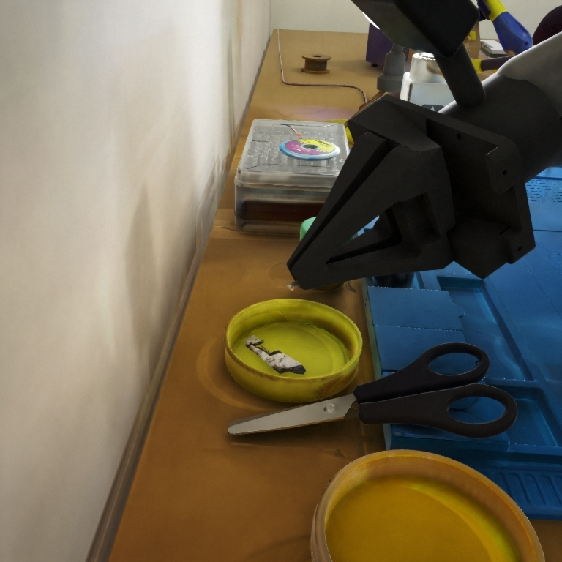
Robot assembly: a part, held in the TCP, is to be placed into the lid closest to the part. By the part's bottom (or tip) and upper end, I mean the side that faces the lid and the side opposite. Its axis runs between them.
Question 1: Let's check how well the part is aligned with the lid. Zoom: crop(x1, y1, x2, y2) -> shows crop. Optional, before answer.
crop(170, 230, 450, 510)
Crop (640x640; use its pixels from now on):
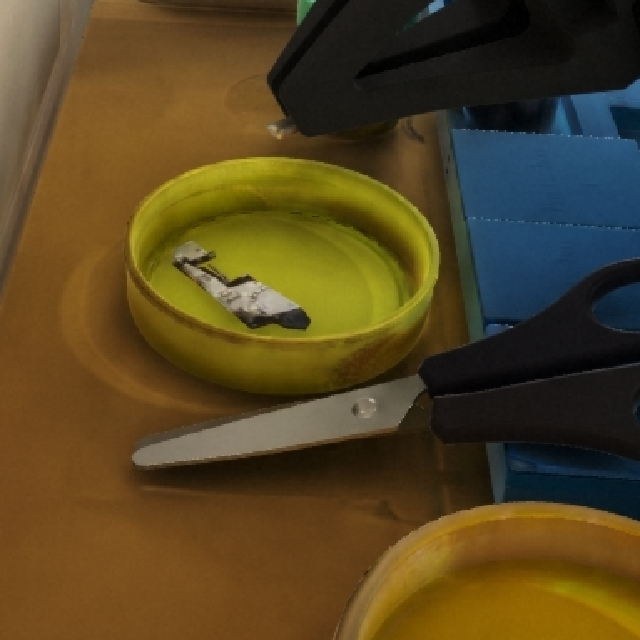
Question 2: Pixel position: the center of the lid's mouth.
[281, 240]
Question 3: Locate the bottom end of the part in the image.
[286, 132]
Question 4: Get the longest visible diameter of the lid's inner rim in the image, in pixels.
298
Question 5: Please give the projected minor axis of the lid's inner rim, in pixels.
174
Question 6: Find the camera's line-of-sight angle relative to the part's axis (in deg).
60
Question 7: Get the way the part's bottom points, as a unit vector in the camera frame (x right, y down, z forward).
[-0.05, 0.87, 0.49]
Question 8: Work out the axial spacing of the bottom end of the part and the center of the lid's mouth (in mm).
30
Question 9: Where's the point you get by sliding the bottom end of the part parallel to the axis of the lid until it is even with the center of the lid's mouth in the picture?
[279, 243]
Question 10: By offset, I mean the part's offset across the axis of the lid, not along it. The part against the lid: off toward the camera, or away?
toward the camera
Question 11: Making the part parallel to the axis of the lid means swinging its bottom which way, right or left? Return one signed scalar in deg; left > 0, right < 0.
0
